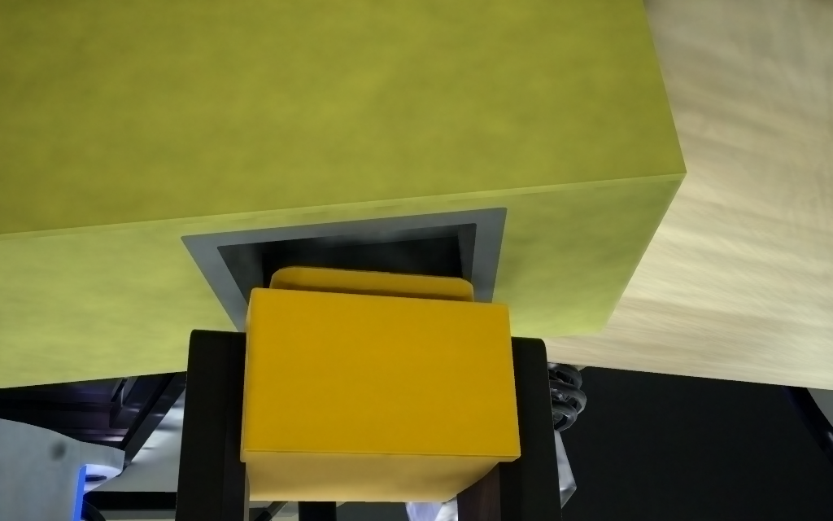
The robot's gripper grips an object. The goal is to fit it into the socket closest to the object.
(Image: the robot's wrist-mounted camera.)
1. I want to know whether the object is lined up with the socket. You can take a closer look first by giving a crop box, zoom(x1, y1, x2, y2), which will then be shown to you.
zoom(60, 91, 490, 521)
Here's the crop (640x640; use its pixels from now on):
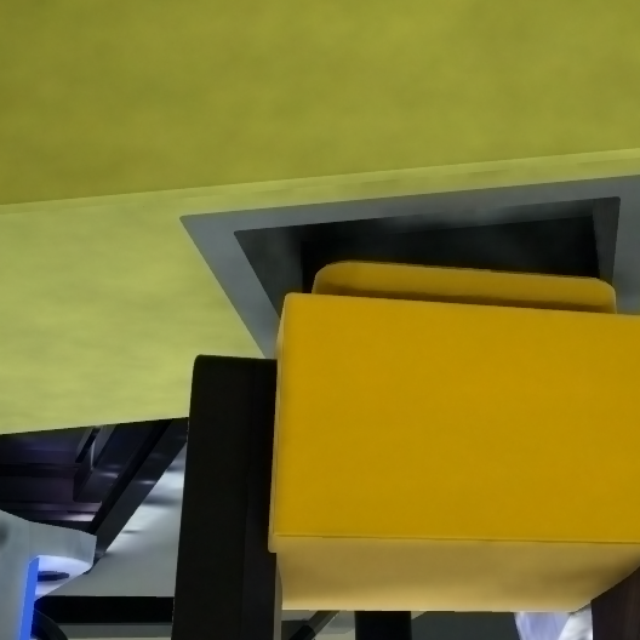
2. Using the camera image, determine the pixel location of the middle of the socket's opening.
(443,289)
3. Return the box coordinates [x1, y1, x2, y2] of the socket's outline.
[232, 196, 620, 362]
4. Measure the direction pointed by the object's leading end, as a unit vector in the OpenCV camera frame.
[-0.03, -0.91, 0.42]
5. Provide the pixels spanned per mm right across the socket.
10.5
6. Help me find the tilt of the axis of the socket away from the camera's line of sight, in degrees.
67
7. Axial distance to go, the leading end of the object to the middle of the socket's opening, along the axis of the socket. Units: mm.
3.6 mm
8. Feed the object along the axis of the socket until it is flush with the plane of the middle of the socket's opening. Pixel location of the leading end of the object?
(445,288)
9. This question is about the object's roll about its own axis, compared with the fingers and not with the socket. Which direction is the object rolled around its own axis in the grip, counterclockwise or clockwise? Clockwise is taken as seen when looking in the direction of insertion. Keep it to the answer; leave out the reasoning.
clockwise
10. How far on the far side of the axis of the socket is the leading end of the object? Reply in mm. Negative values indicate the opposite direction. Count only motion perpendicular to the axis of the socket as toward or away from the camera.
-0.2
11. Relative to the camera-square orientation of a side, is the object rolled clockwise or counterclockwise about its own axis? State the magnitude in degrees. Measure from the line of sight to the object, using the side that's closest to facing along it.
11 degrees clockwise
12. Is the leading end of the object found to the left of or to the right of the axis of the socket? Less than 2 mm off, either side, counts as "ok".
ok
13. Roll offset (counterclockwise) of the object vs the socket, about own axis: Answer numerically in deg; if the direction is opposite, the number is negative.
-15
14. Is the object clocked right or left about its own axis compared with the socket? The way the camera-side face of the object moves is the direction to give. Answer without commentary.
right
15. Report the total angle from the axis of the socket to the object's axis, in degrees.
3
